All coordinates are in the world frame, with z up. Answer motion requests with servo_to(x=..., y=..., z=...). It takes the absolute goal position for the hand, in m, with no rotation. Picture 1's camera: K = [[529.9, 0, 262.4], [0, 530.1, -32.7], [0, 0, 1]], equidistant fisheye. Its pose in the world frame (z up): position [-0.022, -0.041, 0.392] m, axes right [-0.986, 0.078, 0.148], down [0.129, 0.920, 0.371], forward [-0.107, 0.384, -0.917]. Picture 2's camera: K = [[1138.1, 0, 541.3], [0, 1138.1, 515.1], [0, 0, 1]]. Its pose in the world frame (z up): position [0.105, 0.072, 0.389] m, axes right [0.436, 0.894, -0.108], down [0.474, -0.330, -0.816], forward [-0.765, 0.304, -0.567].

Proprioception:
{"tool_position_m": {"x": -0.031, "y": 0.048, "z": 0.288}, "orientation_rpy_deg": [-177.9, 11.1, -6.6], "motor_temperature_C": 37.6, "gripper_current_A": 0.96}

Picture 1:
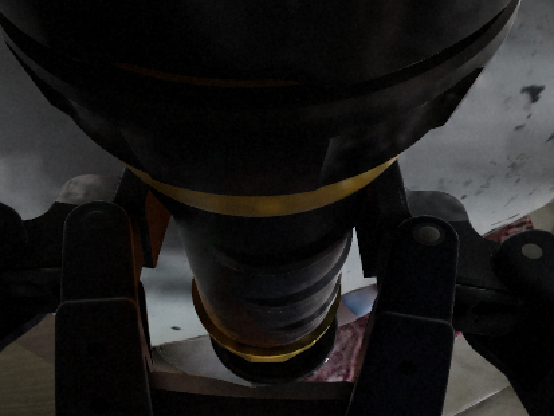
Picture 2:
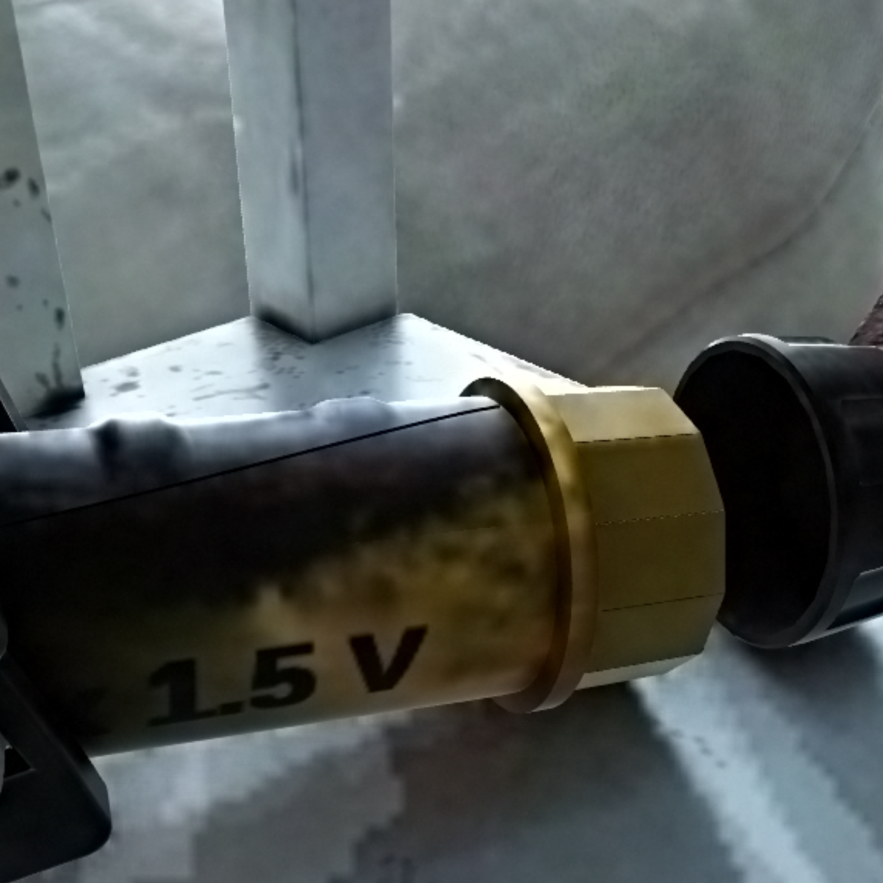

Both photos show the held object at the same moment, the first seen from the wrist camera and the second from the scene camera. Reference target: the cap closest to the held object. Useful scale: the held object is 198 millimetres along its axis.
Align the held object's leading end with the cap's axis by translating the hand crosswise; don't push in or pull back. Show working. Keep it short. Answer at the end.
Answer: Now at {"x": -0.031, "y": 0.048, "z": 0.288}
Move by {"x": -0.002, "y": 0.001, "z": 0.002}
x: -0.031 - 0.002 = -0.033
y: 0.048 + 0.001 = 0.049
z: 0.288 + 0.002 = 0.290
So: servo_to(x=-0.033, y=0.049, z=0.290)

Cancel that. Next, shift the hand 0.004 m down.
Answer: servo_to(x=-0.031, y=0.048, z=0.284)
